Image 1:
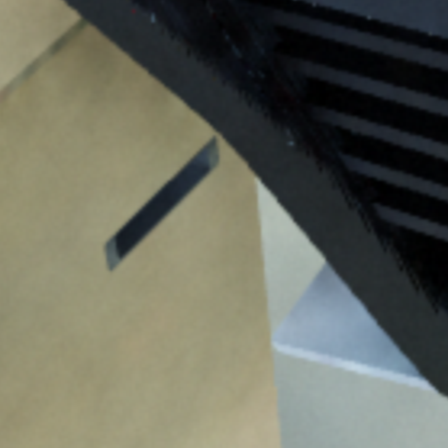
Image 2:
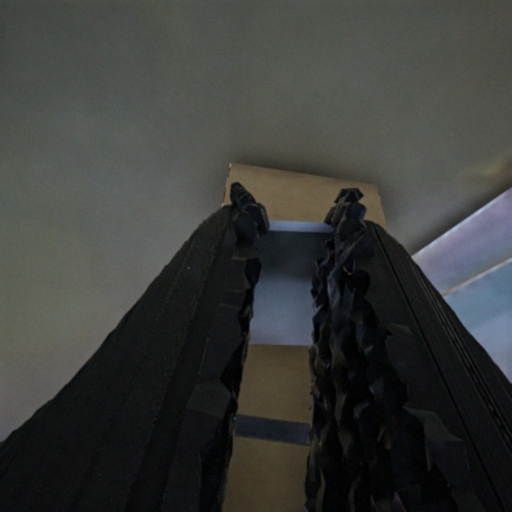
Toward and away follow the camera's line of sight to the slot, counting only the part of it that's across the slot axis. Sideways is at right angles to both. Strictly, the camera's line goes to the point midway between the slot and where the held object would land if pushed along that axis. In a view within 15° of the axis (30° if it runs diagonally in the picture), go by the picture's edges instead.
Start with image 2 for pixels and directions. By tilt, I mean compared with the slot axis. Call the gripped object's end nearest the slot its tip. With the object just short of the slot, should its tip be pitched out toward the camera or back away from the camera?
Out toward the camera
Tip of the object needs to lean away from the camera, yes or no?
No
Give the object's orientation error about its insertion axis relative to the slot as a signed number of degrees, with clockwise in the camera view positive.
-5°
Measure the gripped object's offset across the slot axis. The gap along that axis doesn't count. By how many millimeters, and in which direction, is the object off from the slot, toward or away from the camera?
5 mm away from the camera
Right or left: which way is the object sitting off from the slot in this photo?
left
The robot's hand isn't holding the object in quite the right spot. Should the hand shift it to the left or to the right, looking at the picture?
It should shift it to the right.
